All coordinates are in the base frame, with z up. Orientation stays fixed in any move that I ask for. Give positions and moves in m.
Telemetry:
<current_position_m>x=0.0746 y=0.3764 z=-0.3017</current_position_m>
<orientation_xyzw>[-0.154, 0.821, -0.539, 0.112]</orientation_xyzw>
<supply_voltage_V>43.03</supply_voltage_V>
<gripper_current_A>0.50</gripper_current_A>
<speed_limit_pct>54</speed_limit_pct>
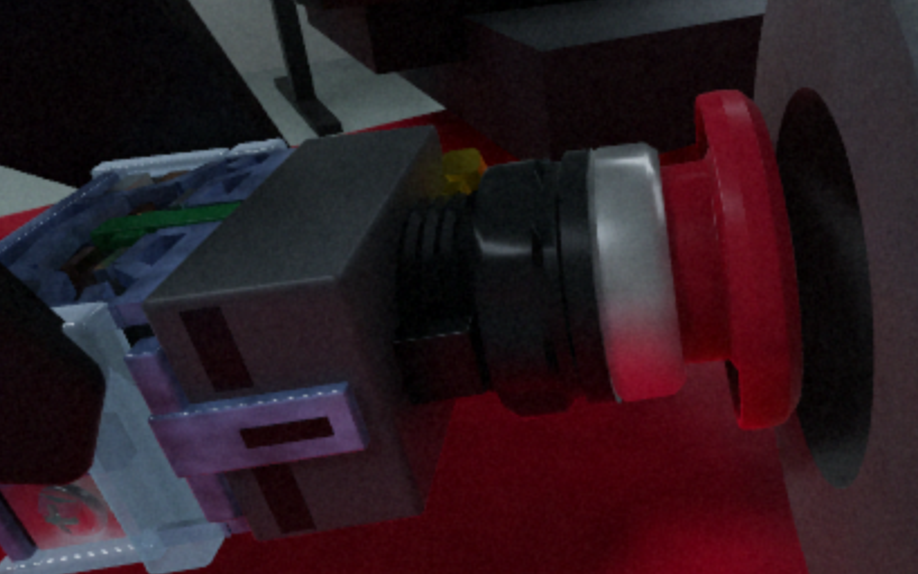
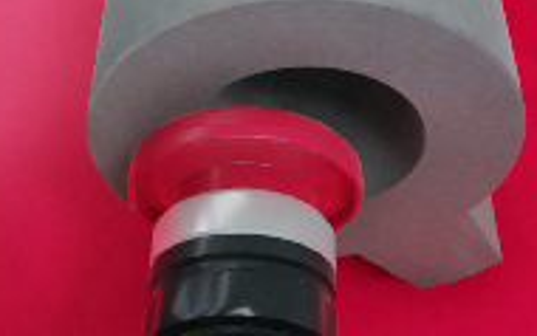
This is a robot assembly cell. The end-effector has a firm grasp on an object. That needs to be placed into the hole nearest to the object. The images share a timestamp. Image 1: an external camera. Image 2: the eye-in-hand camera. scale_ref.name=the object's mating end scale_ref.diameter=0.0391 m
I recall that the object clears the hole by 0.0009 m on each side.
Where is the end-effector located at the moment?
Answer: x=0.0746 y=0.3764 z=-0.3017

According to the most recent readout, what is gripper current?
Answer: 0.50 A

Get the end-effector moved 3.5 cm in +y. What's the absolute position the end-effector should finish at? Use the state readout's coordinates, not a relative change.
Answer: x=0.0746 y=0.4114 z=-0.3017
